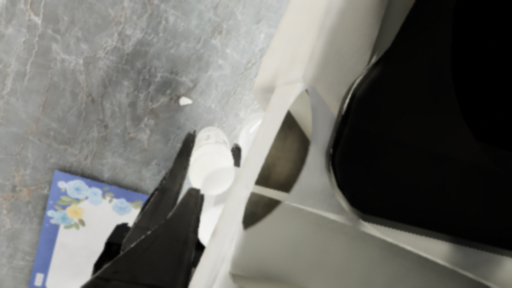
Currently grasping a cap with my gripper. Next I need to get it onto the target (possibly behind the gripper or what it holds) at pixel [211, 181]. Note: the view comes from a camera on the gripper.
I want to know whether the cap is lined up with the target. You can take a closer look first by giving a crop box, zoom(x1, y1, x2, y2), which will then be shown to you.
zoom(180, 120, 280, 220)
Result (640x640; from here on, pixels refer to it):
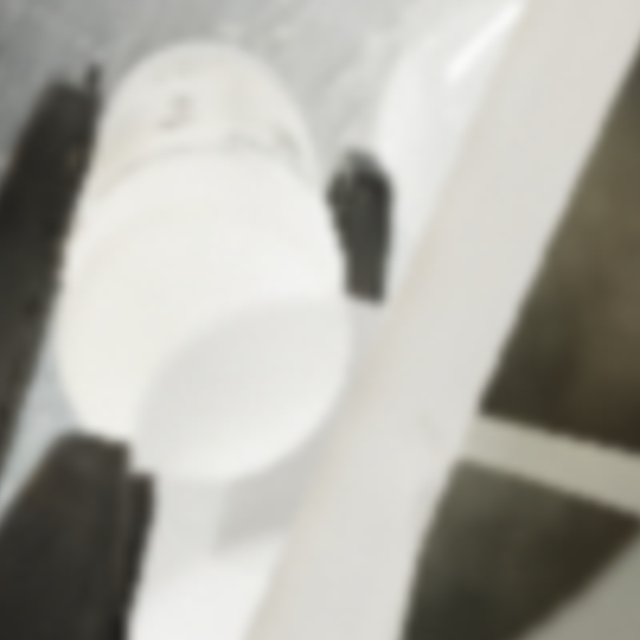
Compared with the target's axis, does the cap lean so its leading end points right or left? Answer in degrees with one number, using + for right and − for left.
-0.4
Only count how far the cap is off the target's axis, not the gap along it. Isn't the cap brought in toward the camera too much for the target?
Yes
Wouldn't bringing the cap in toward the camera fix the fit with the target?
No
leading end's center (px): (308, 446)
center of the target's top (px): (202, 392)
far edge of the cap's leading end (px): (300, 589)
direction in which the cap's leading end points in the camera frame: [-0.09, -0.42, 0.90]
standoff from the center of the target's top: 11.9 mm
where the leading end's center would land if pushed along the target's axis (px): (307, 370)
